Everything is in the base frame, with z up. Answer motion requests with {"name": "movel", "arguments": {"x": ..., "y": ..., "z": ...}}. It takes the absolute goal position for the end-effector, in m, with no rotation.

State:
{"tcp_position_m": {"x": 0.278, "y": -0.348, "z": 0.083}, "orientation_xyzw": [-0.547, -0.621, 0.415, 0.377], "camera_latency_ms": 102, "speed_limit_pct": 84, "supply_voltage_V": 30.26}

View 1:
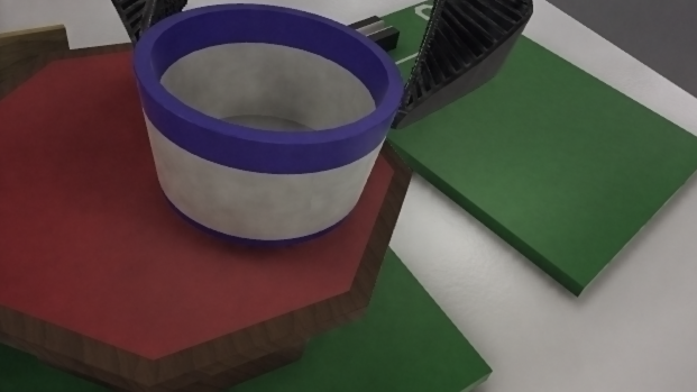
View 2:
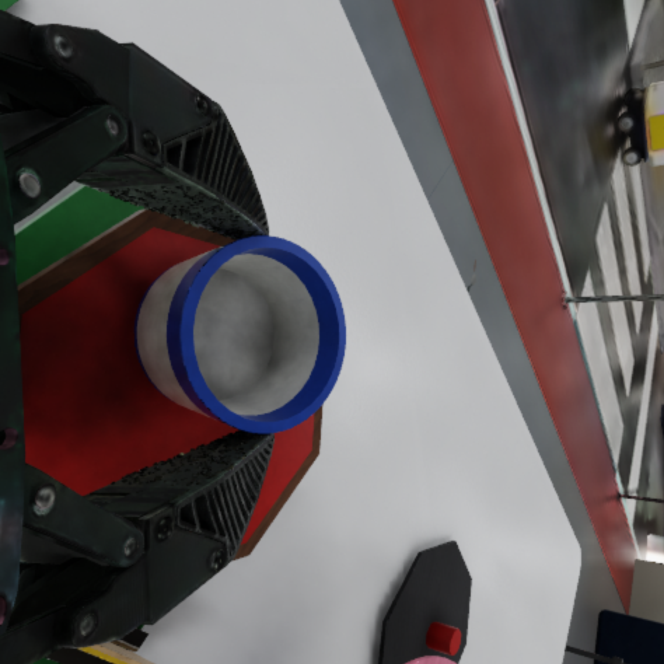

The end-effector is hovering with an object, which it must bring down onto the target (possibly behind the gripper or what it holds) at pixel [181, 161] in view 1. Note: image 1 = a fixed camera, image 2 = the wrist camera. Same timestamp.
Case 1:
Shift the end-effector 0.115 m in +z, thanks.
{"name": "movel", "arguments": {"x": 0.278, "y": -0.348, "z": 0.198}}
